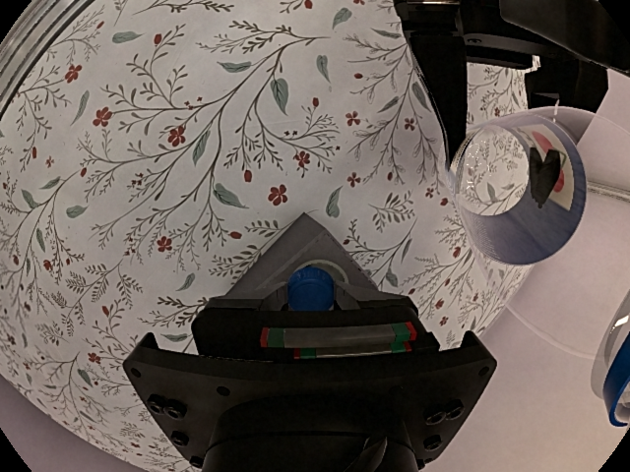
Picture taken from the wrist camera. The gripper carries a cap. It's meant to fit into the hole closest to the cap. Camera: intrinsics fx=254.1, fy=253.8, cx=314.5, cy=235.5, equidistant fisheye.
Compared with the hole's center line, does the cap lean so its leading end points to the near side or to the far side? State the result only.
Near side
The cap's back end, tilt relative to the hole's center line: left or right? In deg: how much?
Right, 1°
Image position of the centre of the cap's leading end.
(310, 286)
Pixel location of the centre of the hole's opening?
(319, 287)
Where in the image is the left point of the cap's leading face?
(287, 286)
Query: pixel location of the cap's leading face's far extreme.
(310, 304)
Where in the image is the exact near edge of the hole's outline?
(319, 262)
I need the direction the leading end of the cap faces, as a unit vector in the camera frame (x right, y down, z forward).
[0.00, -0.42, 0.91]
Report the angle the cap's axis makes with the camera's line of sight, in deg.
37°
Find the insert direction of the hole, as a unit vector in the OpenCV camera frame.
[0.01, -0.27, 0.96]
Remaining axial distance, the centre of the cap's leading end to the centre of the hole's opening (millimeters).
3.6 mm
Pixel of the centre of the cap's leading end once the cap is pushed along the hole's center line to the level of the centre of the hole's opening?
(311, 284)
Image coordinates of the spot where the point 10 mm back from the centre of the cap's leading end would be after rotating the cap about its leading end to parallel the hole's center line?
(310, 294)
